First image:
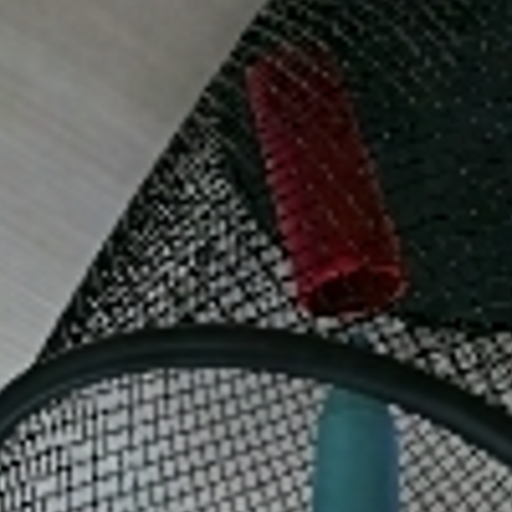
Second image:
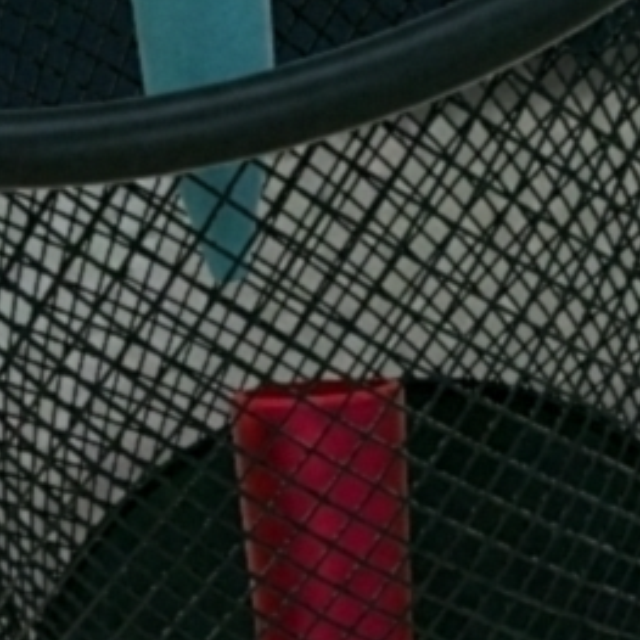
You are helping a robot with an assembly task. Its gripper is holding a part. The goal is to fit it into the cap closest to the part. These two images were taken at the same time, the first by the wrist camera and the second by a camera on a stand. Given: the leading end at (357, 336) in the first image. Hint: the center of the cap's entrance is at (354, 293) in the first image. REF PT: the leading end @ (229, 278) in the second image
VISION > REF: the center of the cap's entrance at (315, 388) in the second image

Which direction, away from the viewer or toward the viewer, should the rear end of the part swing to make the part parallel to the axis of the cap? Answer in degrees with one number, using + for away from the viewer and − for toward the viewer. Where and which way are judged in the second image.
15
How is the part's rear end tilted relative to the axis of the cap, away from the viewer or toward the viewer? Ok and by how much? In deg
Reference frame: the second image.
15 degrees toward
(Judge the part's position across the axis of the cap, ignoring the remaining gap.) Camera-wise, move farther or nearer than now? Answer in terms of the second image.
Farther
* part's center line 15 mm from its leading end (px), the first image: (356, 429)
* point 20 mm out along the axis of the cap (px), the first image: (386, 412)
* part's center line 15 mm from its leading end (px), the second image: (212, 112)
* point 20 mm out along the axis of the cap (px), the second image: (298, 171)
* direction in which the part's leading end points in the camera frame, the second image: [0.08, 0.87, 0.48]
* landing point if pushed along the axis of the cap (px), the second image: (240, 401)
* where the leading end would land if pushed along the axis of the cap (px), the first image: (339, 269)
